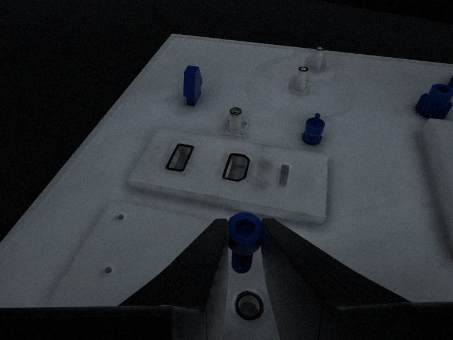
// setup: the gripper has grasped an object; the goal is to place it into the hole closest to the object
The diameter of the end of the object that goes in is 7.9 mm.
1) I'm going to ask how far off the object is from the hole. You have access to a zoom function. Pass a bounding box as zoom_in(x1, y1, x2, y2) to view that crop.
zoom_in(180, 210, 310, 340)
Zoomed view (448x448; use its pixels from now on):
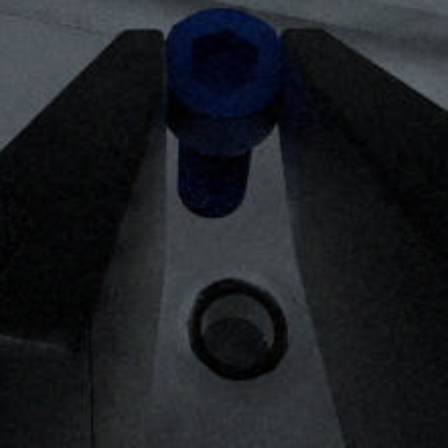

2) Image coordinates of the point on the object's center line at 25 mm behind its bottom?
(222, 75)

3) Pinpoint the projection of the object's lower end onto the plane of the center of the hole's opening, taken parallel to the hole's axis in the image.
(205, 271)

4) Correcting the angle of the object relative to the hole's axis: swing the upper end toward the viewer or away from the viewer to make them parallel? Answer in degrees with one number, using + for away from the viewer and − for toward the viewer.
+2

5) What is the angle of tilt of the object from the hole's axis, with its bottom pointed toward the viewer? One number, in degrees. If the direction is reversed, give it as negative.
-2

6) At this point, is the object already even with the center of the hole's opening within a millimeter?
No

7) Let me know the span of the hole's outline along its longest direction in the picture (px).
76 px

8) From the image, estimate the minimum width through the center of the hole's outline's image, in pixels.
71 px

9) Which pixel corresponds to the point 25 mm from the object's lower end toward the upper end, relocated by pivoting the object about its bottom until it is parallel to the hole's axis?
(220, 68)

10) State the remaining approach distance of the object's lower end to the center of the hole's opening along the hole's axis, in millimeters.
24.1 mm

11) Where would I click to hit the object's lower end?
(211, 186)

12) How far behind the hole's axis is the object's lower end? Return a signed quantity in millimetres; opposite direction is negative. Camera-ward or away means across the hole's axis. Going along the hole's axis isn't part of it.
+6.6

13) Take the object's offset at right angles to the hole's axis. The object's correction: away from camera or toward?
Toward the camera.

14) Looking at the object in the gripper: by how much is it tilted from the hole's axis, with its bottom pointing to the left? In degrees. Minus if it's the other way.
+1

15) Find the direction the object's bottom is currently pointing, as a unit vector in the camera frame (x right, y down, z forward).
[-0.01, 0.66, 0.75]
